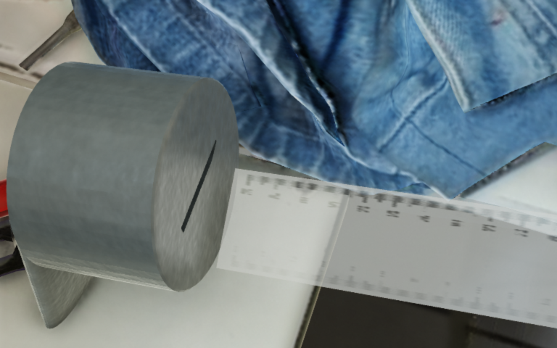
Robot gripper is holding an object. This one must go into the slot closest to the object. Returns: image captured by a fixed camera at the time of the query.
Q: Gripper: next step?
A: Roll the object 25° clockwise, as seen from its rear end. Shift the object 9 mm up in the image and 16 mm closer to the camera. Then guide it straight in.
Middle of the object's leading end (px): [226, 218]
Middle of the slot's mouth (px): [199, 185]
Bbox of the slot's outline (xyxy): [181, 139, 215, 231]
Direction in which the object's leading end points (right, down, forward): [-0.94, -0.13, 0.33]
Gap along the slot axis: 5 mm
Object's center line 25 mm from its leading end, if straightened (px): [298, 229]
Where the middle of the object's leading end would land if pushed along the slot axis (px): [213, 216]
